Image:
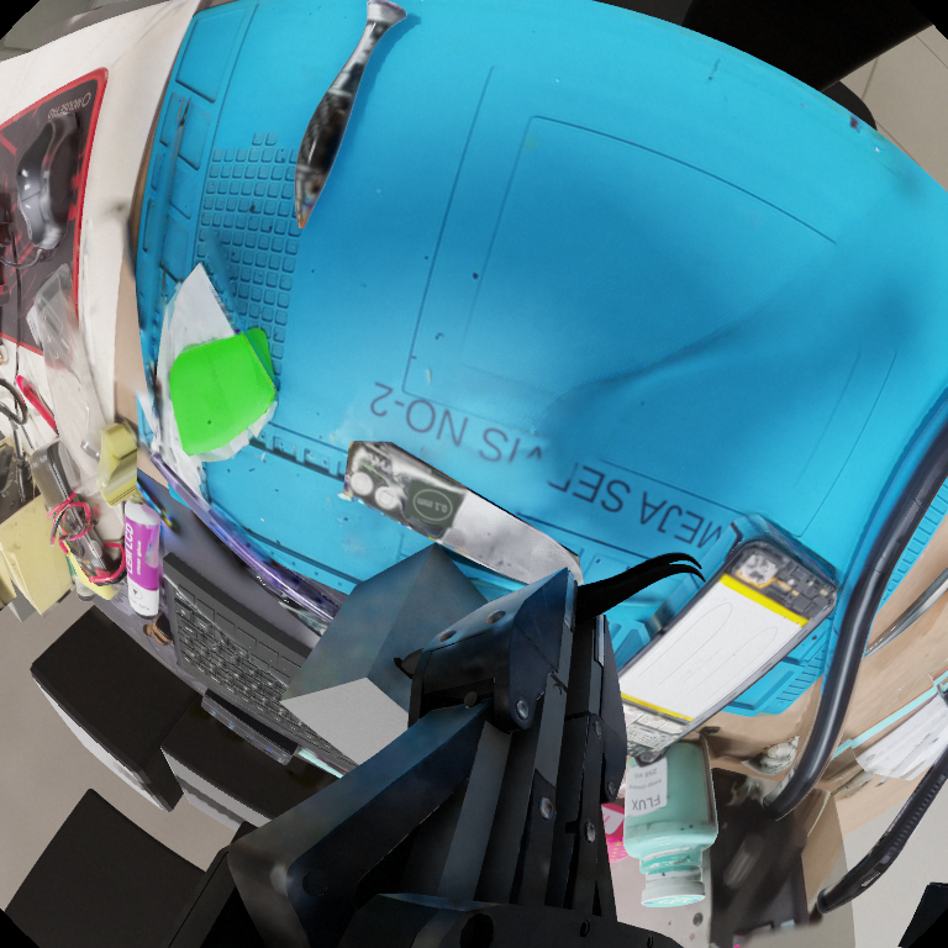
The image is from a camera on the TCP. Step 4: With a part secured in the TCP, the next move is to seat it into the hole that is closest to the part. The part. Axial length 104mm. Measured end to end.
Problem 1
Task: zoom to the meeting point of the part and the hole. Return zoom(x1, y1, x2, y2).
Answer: zoom(320, 590, 450, 720)
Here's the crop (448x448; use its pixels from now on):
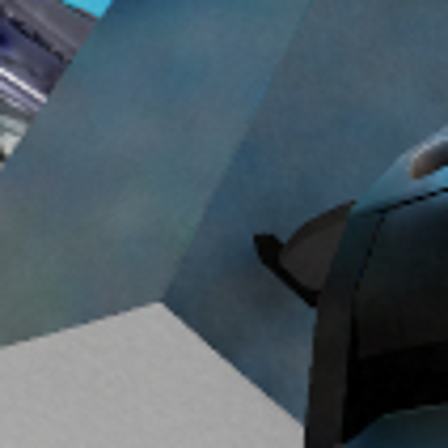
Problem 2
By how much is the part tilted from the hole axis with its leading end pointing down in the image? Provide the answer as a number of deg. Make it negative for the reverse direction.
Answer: -0.7
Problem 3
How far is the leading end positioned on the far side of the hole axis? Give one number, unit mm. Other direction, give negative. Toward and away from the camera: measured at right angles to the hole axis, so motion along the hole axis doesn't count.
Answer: -1.7
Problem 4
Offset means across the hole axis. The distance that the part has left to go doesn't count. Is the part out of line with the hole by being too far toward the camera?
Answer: Yes
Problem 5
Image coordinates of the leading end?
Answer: [296, 268]
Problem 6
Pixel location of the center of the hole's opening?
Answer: [292, 272]
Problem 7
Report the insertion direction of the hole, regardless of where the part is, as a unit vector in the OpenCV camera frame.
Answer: [-0.77, 0.48, 0.42]
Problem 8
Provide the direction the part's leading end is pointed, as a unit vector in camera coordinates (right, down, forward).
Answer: [-0.77, 0.47, 0.43]
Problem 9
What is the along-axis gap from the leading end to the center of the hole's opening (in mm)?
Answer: 2.3 mm
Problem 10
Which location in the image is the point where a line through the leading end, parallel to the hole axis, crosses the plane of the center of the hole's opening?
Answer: [281, 273]
